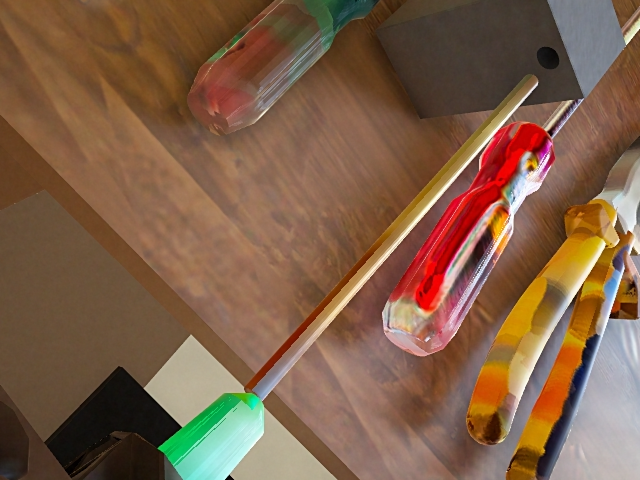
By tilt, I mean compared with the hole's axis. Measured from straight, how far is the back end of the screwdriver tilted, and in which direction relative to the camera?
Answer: 7°, toward the camera
